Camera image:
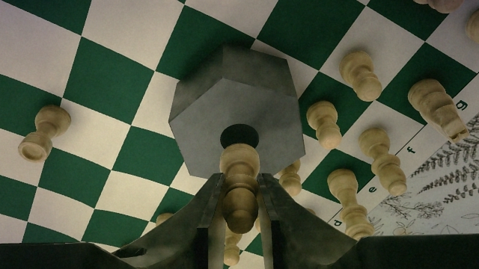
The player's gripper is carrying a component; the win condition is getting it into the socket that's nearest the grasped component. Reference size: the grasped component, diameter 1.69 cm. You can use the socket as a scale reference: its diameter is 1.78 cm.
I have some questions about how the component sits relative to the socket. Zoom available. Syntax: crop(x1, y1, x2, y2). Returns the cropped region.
crop(140, 59, 350, 269)
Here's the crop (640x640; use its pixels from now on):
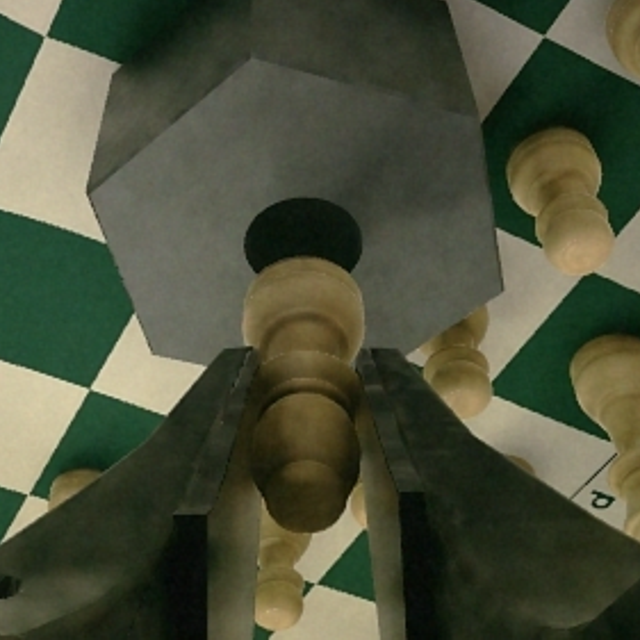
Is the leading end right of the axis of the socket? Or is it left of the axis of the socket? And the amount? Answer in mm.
left, 0.4 mm
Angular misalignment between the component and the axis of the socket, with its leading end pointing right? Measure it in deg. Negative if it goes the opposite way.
1
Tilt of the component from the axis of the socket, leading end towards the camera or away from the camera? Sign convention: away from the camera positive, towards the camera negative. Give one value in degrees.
10
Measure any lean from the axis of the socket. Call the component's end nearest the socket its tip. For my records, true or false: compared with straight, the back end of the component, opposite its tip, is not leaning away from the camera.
True
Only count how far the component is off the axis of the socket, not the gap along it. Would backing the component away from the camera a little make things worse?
Yes
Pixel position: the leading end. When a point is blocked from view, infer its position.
[303, 307]
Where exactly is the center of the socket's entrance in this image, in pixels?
[303, 245]
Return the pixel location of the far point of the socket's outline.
[305, 291]
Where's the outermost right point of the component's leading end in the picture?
[362, 305]
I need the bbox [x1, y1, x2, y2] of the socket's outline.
[244, 197, 362, 291]
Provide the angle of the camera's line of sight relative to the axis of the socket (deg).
38 deg
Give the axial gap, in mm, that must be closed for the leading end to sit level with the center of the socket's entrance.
12.1 mm
